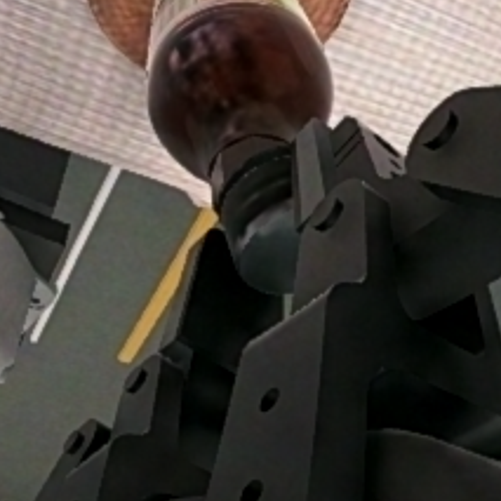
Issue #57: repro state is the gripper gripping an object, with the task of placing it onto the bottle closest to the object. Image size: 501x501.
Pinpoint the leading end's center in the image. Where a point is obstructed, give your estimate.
(281, 196)

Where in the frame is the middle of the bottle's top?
(262, 203)

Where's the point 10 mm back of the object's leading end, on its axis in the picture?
(295, 227)

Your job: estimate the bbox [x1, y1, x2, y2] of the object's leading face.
[216, 144, 342, 242]

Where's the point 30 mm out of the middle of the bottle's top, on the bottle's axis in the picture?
(282, 297)

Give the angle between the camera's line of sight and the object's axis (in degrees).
46 deg

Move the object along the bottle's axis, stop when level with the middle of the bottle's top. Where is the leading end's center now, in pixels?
(276, 178)

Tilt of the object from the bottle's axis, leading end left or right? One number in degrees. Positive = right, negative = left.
-7

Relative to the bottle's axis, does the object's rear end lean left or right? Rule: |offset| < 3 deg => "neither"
right

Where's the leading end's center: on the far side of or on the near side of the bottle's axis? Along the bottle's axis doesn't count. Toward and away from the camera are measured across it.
near side

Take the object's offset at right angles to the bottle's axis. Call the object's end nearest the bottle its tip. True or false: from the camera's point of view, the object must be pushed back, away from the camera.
True

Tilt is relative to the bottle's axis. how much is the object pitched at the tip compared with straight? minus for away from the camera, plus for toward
+4°
